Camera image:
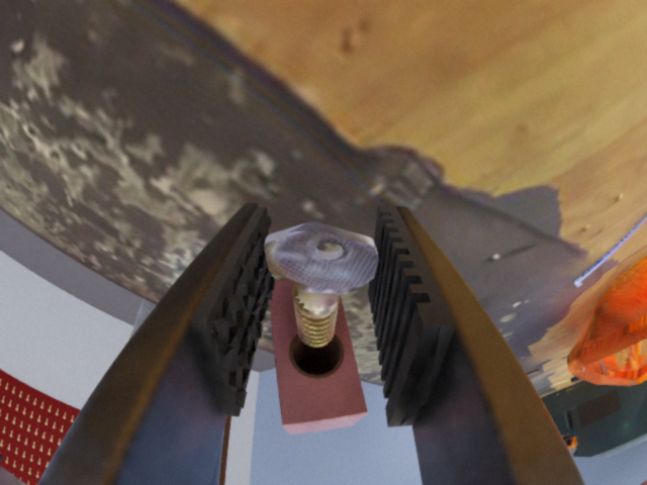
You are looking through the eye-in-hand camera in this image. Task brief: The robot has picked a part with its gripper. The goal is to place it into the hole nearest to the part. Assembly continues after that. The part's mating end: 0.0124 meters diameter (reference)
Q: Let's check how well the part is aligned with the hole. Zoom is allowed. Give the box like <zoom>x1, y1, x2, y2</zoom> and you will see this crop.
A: <zoom>230, 200, 410, 380</zoom>
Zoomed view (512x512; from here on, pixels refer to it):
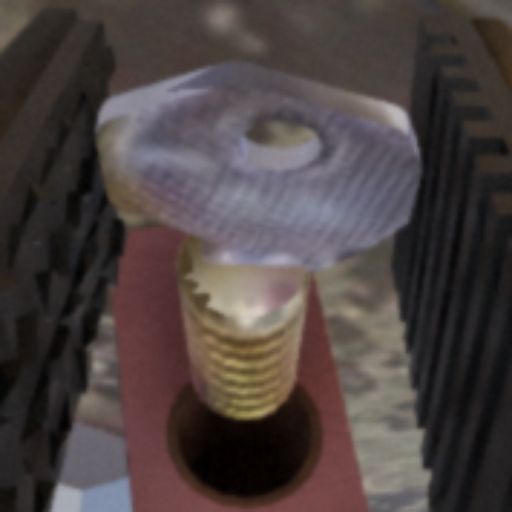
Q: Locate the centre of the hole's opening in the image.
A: (244, 432)
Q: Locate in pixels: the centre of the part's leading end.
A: (243, 374)
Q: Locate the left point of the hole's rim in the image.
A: (175, 427)
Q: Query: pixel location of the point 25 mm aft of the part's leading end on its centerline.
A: (243, 279)
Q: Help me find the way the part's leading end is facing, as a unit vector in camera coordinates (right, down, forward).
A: [-0.02, 0.61, 0.79]
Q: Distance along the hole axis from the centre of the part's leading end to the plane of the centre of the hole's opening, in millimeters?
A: 3 mm
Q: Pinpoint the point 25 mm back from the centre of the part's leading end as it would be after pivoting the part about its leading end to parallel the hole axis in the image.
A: (249, 266)
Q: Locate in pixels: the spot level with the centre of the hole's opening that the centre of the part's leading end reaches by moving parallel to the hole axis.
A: (242, 383)
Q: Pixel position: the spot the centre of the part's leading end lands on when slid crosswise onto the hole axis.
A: (245, 424)
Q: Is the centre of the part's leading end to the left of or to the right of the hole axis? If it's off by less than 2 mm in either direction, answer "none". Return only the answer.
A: none
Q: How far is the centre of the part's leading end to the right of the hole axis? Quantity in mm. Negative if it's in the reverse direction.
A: -1
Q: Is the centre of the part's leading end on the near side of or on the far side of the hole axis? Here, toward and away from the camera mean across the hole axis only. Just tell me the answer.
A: far side
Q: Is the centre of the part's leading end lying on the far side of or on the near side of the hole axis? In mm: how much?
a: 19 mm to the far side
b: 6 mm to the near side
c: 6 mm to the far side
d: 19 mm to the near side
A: c
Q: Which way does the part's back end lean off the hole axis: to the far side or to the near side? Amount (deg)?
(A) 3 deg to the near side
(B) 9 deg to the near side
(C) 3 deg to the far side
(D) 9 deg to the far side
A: A
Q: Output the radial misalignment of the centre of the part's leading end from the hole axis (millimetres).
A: 6 mm
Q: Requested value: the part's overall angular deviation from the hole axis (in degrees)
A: 4 deg
